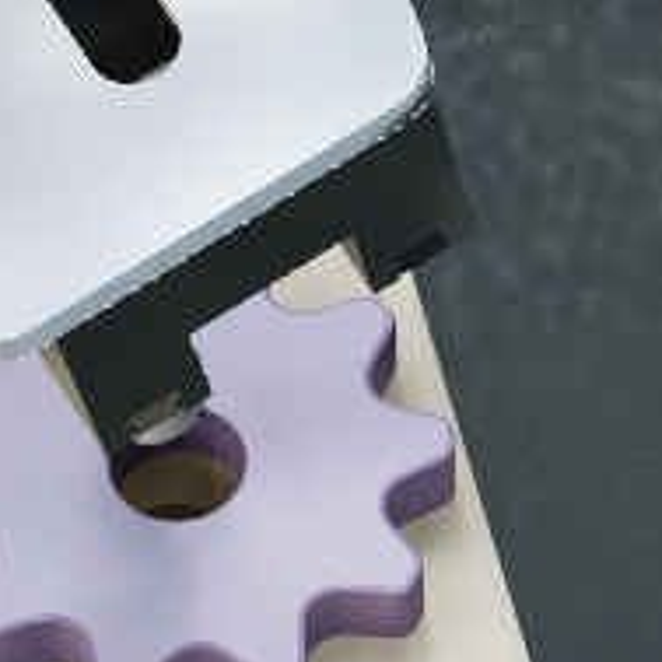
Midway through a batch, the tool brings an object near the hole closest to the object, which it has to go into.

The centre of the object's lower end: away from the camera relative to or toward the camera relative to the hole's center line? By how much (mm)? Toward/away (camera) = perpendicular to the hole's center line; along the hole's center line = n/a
Away, 3.7 mm
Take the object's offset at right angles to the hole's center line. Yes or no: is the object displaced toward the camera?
No
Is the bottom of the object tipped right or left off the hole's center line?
Right
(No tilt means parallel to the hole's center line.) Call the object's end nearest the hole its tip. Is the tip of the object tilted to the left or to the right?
The tip is tilted to the right.
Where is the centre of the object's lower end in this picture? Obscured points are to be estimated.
[153, 391]
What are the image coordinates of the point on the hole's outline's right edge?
[246, 456]
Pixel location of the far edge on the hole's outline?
[173, 404]
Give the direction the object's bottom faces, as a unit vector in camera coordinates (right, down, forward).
[0.12, 0.44, 0.89]
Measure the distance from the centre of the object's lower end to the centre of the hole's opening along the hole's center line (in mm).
7.2 mm
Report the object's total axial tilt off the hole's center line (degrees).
9°
